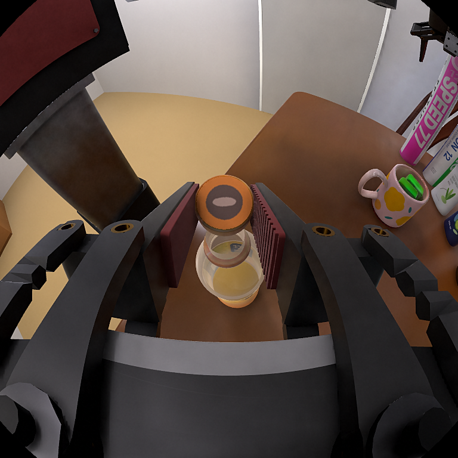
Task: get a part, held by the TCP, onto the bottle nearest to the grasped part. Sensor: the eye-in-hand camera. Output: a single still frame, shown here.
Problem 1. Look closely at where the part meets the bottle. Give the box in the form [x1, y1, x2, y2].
[160, 150, 290, 280]
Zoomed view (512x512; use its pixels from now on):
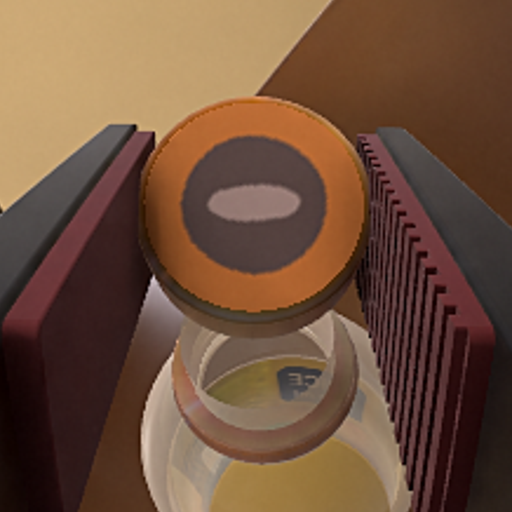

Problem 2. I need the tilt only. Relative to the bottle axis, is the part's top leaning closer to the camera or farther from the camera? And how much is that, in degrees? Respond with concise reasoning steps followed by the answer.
Bottom at (254, 230)
10 mm back along its center line: (254, 210)
If it were straight, that would be at (247, 192)
The difference has a component of 17.4 px closer to the camera
At about 6.04 px/mm, that's 17.4 / 6.04 = 2.9 mm
Its top leans asin(2.9 / 10) = 17° that way, so its bottom points farther from the camera
Answer: 17 deg closer

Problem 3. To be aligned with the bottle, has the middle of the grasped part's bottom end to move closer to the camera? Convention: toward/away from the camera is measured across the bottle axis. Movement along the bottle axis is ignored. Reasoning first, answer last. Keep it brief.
Bottom at (254, 230), bottle at (262, 361)
Gap along the axis ≈ 32.6 mm
Pushed straight on, it lands at (271, 323)
Its miss has a component of 34.6 px farther from the camera
Scale that way ≈ 5.03 px/mm
Offset = 34.6 / 5.03 = 6.9 mm
Answer: yes

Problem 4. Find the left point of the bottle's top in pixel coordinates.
(171, 379)

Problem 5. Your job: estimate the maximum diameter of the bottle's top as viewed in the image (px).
184

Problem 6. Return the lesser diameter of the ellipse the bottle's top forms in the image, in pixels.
168

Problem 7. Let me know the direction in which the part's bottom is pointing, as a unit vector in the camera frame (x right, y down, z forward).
[-0.02, 0.17, 0.98]

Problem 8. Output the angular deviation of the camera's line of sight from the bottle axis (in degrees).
23

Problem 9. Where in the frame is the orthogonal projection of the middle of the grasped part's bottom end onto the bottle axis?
(242, 274)
